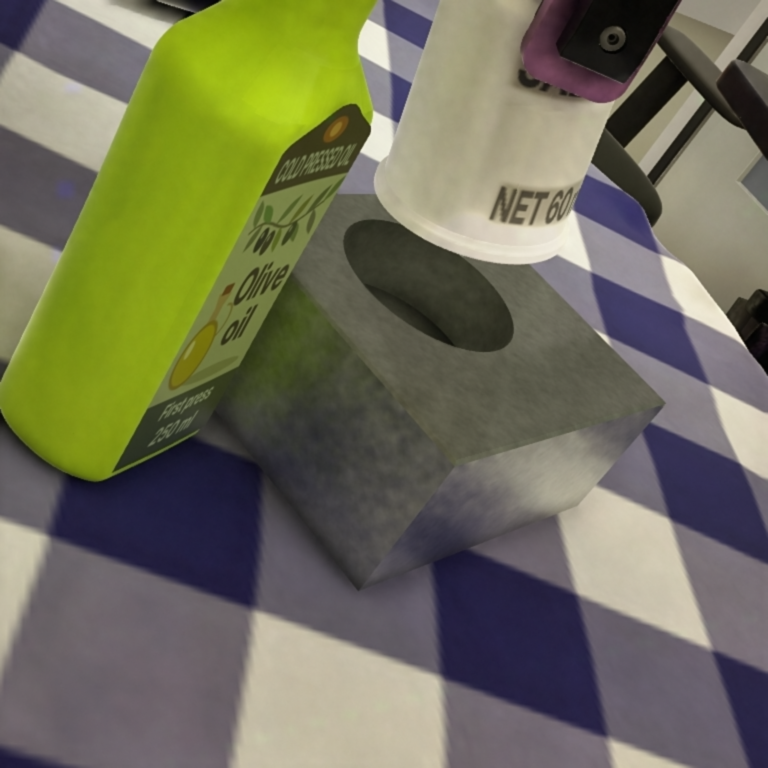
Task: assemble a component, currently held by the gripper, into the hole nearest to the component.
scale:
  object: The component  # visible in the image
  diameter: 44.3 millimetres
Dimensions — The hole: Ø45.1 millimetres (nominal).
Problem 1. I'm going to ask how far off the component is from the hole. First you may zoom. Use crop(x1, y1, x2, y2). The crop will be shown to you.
crop(290, 60, 690, 460)
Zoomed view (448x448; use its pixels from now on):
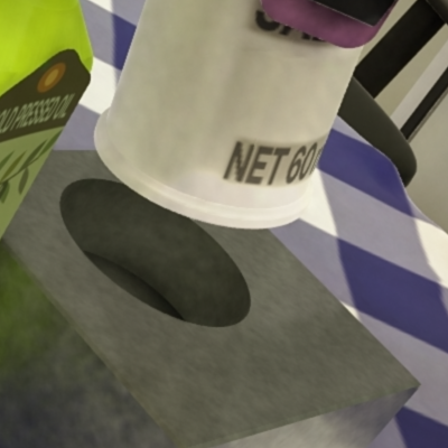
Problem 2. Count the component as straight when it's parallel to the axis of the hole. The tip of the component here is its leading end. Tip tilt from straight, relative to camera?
5.3° away from the camera.
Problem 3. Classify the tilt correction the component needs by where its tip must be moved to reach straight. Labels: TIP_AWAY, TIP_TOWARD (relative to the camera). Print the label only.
TIP_TOWARD
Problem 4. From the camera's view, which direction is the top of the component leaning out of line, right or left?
Left
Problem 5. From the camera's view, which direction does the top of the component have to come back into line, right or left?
Right
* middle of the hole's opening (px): (157, 250)
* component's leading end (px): (202, 165)
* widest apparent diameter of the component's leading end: 226 px
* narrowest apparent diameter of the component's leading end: 101 px
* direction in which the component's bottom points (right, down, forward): [-0.27, 0.77, 0.57]
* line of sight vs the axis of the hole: 64.5°
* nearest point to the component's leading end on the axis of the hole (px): (211, 170)
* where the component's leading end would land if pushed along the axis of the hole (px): (147, 245)
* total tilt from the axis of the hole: 13.9°
